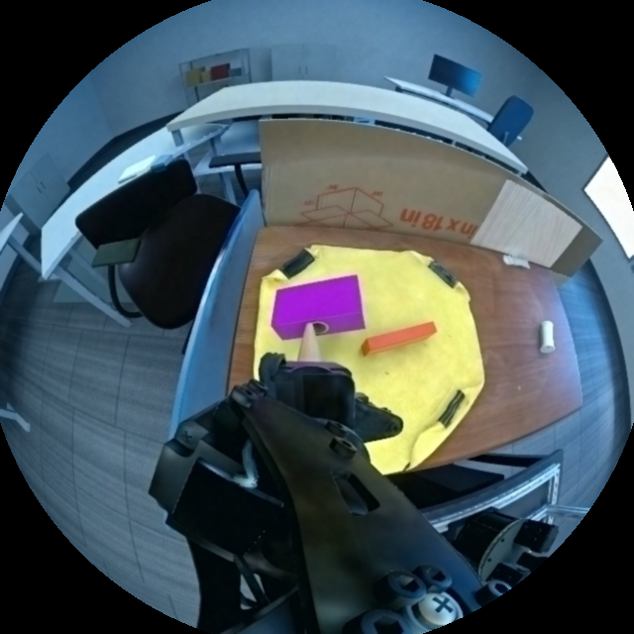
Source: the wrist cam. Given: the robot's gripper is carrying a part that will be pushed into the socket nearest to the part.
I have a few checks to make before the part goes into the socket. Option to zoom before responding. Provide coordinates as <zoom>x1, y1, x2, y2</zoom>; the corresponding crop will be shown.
<zoom>250, 280, 350, 380</zoom>
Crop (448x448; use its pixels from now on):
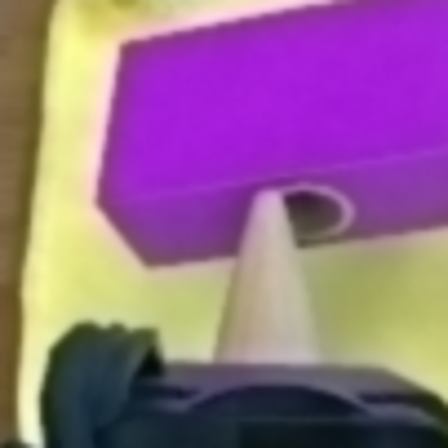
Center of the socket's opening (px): [304, 213]
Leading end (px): [268, 189]
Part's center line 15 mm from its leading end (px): [266, 270]
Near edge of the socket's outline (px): [305, 190]
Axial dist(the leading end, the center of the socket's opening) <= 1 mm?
Yes
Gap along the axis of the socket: 0.2 mm
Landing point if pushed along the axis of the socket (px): [268, 188]
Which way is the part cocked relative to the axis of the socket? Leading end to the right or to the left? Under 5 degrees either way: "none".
none
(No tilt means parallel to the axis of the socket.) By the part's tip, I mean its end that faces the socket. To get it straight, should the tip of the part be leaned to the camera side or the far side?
Lean it 18° to the far side.
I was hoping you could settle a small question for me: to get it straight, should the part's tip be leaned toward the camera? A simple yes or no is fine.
No
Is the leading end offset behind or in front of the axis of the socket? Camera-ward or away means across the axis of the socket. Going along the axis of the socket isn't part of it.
In front
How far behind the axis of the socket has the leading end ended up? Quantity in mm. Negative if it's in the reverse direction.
-7.9
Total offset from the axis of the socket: 10.4 mm
